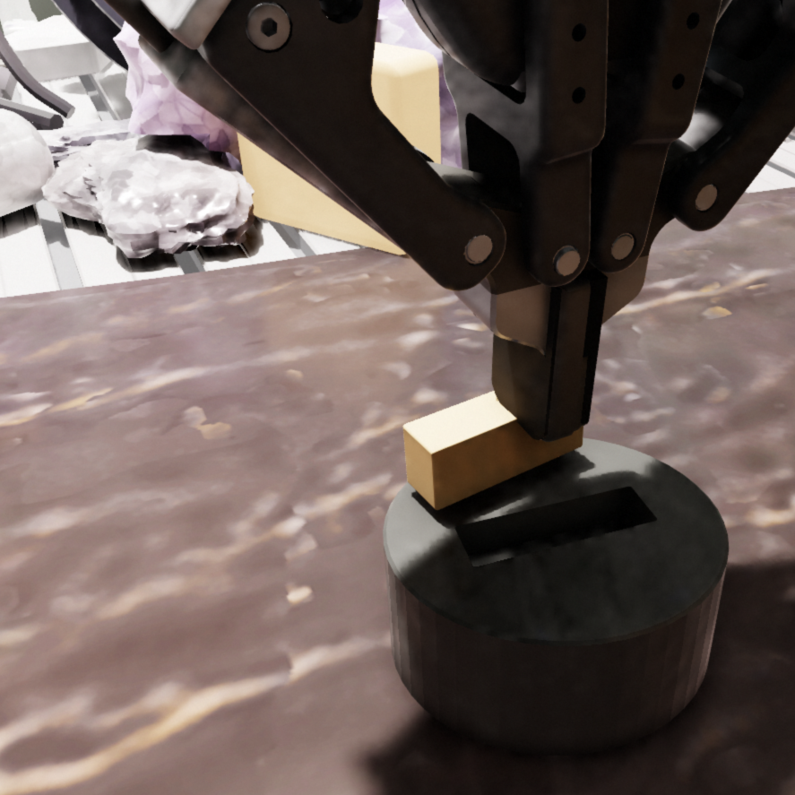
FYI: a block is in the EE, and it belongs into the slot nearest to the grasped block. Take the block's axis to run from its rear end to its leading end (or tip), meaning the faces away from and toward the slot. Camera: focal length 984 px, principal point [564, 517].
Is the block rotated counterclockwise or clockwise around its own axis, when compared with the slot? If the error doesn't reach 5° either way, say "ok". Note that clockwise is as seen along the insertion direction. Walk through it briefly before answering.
Across its leading end, its midline runs from [419, 497] to [567, 434]
Matched to the slot, that would run from [409, 484] to [580, 445]
So it's rolled about 15° counterclockwise
=> counterclockwise

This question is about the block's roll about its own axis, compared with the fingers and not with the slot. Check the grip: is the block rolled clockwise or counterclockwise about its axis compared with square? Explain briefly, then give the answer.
Across its leading end, its midline runs from [419, 497] to [567, 434]
Square in the fingers, that would run from [414, 491] to [574, 439]
So it's rolled about 7° counterclockwise
=> counterclockwise

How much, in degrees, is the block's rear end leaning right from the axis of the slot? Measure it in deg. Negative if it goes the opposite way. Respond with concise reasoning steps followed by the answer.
Leading end at [497, 464]
10 mm back along its center line: [497, 426]
If it were straight, that would be at [498, 426]
The difference has a component of 0.8 px left
At about 4.57 px/mm, that's 0.8 / 4.57 = 0.2 mm
Its rear end leans asin(0.2 / 10) = 1° that way, so its leading end points right
=> -1

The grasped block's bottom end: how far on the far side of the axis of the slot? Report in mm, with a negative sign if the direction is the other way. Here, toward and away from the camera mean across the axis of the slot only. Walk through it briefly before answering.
Leading end at [497, 464], slot at [557, 524]
Gap along the axis ≈ 3.1 mm
Pushed straight in, it lands at [497, 475]
Its miss has a component of 46.3 px farther from the camera
Scale that way ≈ 2.63 px/mm
Offset = 46.3 / 2.63 = 17.6 mm
=> 17.6

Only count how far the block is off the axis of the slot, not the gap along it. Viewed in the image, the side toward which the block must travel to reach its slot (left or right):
Right

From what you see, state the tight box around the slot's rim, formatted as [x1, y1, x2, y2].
[449, 485, 661, 567]

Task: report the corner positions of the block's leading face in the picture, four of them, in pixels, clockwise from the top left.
[404, 483], [551, 423], [585, 446], [436, 511]

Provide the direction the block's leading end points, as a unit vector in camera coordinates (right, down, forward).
[-0.03, 0.80, 0.60]

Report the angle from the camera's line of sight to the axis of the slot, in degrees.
53°
